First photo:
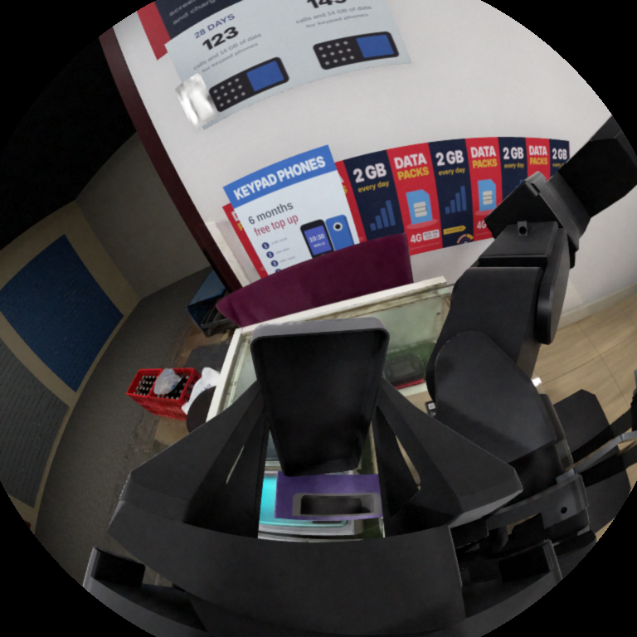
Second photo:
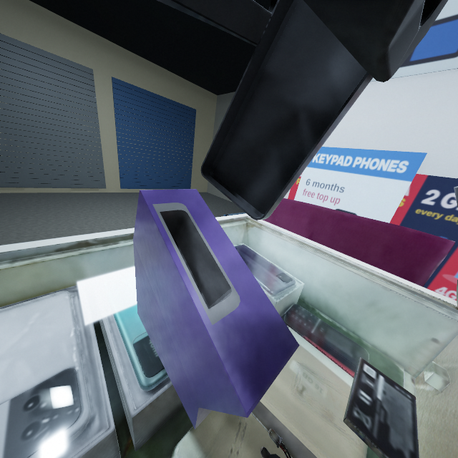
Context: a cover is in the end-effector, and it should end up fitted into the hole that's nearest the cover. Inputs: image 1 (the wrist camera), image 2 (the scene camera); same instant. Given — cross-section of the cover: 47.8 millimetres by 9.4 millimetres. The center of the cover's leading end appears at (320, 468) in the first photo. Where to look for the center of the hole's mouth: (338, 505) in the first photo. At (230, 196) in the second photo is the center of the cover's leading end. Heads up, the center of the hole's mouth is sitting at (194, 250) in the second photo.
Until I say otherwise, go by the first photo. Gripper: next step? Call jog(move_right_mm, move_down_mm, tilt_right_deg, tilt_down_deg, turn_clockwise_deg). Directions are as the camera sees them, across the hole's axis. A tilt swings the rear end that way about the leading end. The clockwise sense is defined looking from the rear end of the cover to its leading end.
jog(16.2, 24.9, 10, 13, 6)
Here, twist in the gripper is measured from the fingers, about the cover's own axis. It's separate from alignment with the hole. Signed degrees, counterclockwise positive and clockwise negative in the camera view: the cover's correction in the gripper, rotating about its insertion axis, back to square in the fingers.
-6°
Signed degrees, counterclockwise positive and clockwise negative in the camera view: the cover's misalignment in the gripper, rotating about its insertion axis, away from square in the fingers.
6°
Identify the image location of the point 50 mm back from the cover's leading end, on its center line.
(320, 429)
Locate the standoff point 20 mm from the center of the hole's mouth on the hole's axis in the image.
(346, 503)
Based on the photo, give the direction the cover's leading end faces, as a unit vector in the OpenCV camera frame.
[0.00, 0.85, 0.52]
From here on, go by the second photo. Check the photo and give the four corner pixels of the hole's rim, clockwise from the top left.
(159, 211), (185, 209), (234, 293), (208, 309)
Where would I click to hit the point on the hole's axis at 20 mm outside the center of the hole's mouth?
(210, 223)
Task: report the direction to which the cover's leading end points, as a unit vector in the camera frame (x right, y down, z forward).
[-0.49, 0.76, 0.42]
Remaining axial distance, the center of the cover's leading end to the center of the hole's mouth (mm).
17.9 mm
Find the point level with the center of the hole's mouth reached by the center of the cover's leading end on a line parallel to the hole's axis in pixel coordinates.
(217, 218)
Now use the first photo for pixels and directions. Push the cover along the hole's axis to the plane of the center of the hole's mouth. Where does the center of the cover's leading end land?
(315, 472)
